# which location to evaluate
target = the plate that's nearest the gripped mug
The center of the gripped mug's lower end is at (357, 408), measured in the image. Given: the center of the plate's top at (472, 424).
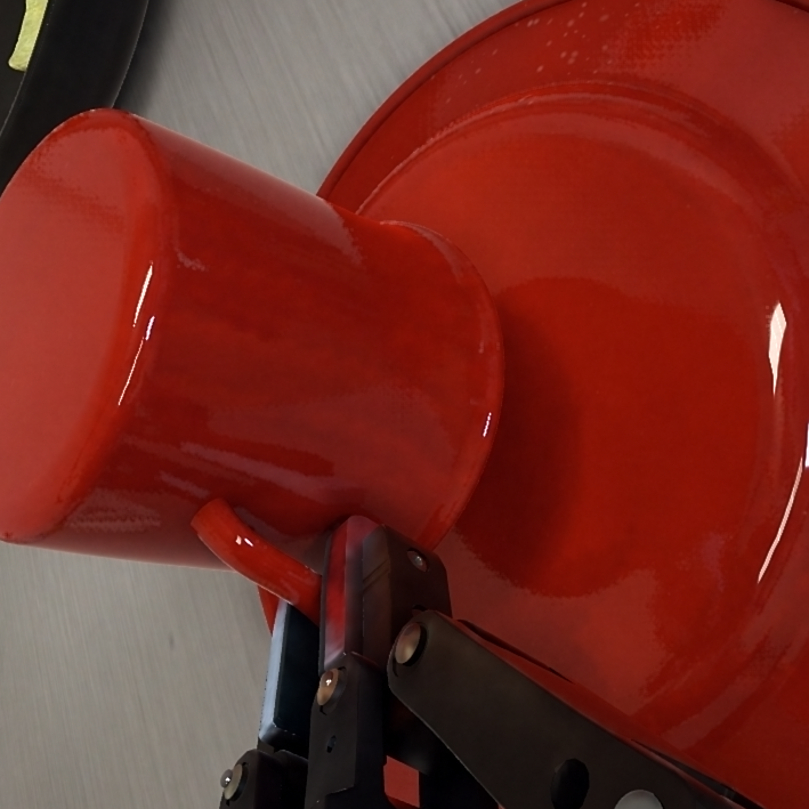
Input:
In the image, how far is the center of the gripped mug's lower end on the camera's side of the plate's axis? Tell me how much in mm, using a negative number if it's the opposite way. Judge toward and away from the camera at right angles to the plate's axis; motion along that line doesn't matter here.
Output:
-6.3

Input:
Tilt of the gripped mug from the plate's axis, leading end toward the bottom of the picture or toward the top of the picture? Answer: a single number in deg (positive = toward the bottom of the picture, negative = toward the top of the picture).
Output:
+6
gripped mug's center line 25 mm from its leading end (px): (276, 385)
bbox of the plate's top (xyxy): [305, 163, 727, 697]
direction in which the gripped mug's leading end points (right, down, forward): [0.67, 0.18, 0.71]
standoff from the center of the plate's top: 36.4 mm
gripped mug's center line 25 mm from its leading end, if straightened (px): (274, 396)
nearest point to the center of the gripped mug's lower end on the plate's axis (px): (374, 410)
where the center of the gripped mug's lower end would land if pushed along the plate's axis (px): (455, 422)
